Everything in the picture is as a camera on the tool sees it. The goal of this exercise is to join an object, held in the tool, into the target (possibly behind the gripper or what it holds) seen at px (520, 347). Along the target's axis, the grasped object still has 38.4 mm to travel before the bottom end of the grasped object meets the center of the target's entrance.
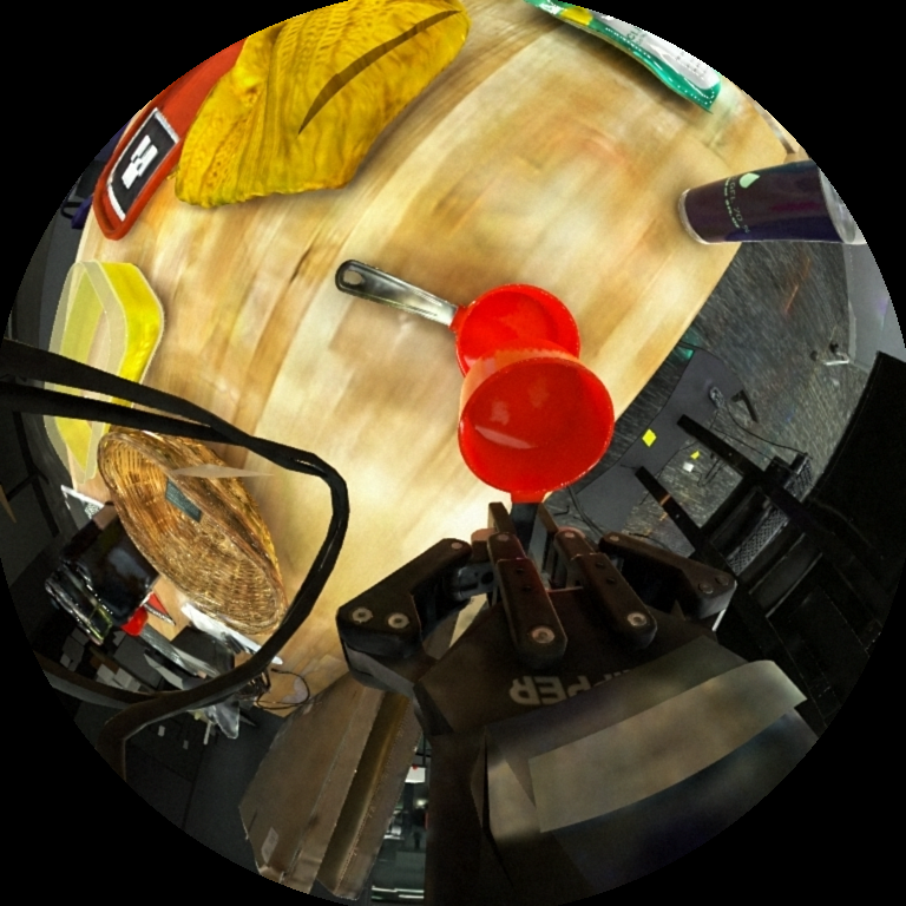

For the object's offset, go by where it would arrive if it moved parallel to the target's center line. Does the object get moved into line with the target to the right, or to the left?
right
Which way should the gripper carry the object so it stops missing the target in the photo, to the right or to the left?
It should carry it to the right.
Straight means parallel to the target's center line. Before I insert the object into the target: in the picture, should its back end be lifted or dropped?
Lifted
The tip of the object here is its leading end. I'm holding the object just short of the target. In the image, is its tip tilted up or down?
Up
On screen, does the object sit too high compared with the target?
No
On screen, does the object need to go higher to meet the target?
Yes
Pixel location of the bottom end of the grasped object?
(524, 398)
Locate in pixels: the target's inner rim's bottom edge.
(516, 405)
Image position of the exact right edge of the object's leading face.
(583, 400)
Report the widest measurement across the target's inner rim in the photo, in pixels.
118 px
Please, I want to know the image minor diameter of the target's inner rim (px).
117 px
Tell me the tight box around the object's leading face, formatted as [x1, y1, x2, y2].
[461, 336, 584, 450]
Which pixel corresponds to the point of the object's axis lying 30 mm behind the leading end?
(539, 432)
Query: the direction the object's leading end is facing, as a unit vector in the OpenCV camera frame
[0.00, -0.58, 0.82]
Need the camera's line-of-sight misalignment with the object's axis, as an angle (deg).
28.2 degrees
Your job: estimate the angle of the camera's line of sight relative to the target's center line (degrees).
14.1 degrees
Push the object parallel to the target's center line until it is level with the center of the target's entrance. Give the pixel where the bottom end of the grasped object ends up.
(510, 379)
